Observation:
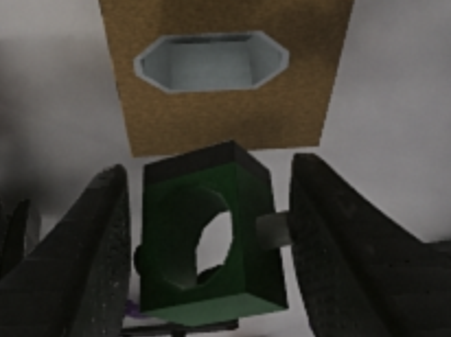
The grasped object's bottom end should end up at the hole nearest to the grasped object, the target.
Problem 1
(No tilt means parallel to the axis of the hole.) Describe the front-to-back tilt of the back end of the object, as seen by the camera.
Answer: Leaning away from the camera
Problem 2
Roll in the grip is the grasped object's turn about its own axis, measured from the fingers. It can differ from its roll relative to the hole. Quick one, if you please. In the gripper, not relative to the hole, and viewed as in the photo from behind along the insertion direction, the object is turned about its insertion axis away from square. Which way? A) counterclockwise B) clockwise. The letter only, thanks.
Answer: A
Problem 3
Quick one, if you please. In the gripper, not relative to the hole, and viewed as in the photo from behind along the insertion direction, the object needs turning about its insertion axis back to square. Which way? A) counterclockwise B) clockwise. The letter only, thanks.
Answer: B
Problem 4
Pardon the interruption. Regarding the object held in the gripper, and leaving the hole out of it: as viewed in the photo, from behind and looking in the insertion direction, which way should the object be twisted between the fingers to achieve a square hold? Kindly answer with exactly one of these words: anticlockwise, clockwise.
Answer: clockwise
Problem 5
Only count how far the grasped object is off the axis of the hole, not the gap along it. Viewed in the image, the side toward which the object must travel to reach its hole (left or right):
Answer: Right
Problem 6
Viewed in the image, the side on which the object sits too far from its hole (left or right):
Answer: Left
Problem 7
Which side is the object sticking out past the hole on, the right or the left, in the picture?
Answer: left
